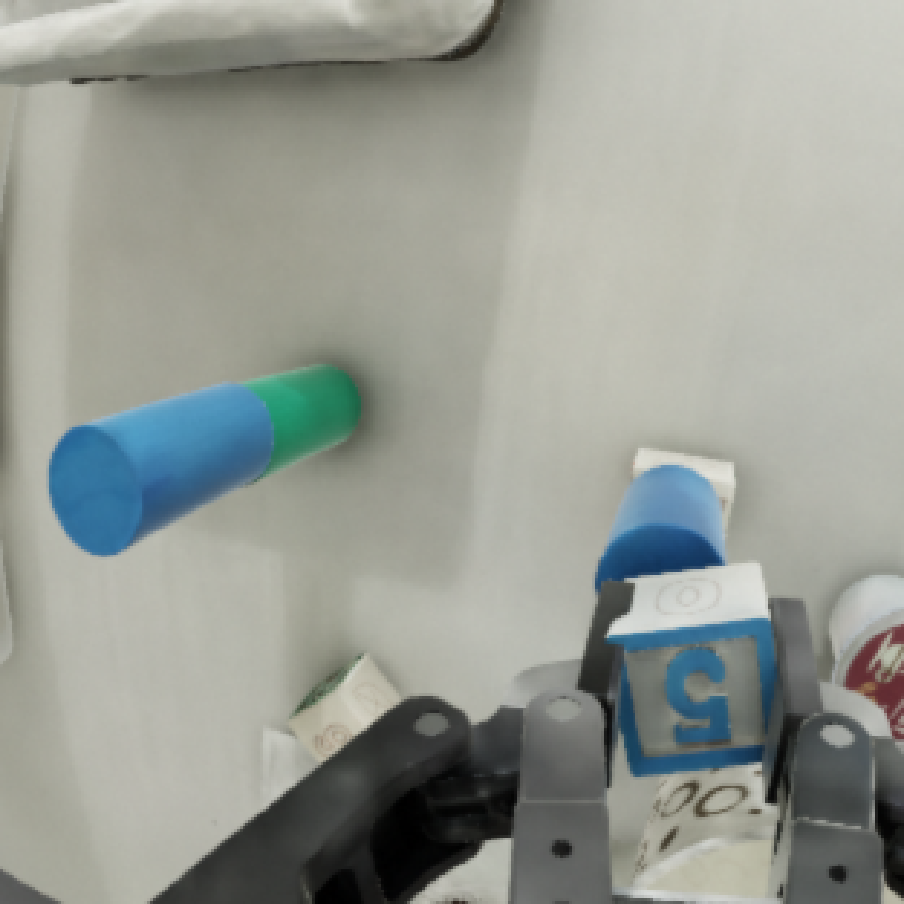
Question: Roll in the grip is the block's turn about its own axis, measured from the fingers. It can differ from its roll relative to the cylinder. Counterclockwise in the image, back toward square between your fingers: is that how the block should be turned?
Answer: No

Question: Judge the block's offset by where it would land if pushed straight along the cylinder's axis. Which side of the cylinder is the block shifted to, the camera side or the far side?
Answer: The far side, 7.7 mm.

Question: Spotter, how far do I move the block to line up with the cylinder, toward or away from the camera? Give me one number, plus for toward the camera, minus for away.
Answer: +7.7 mm

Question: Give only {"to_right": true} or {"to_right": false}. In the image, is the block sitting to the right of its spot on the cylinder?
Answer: {"to_right": true}

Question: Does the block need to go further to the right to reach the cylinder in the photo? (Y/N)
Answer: N
